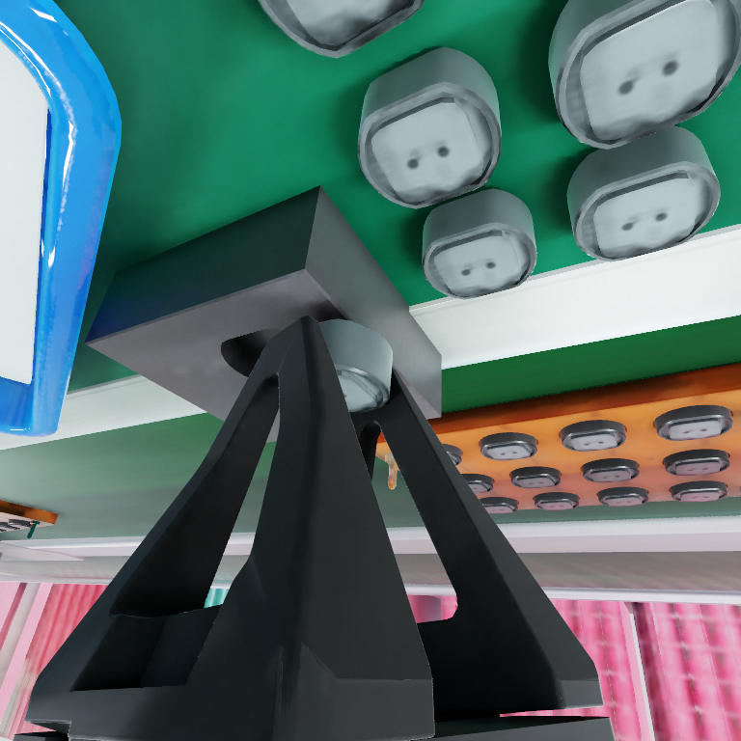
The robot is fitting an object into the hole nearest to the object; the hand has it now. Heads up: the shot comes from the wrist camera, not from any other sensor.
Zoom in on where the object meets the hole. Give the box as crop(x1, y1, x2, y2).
crop(180, 70, 610, 500)
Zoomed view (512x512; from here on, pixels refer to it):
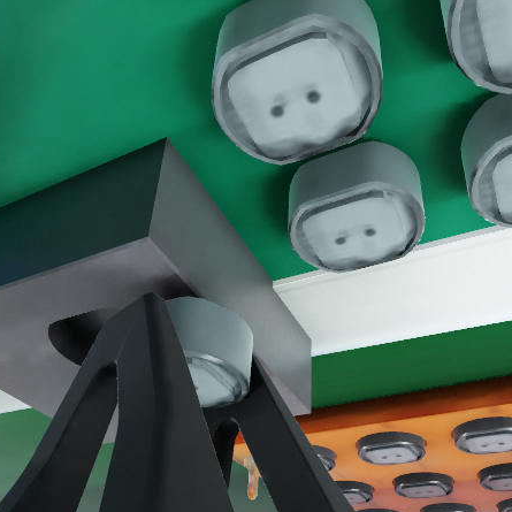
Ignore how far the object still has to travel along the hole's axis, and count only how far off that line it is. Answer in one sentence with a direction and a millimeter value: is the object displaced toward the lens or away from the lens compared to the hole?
It is displaced 22 mm toward the lens.
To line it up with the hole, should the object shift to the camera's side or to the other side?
the other side
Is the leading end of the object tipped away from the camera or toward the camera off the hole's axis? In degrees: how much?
1° toward
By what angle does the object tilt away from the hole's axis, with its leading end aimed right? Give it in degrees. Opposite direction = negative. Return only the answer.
0
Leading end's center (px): [186, 330]
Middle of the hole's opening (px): [117, 346]
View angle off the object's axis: 59°
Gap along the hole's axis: 6 mm
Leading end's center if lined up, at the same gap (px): [112, 367]
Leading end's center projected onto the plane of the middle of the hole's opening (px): [189, 307]
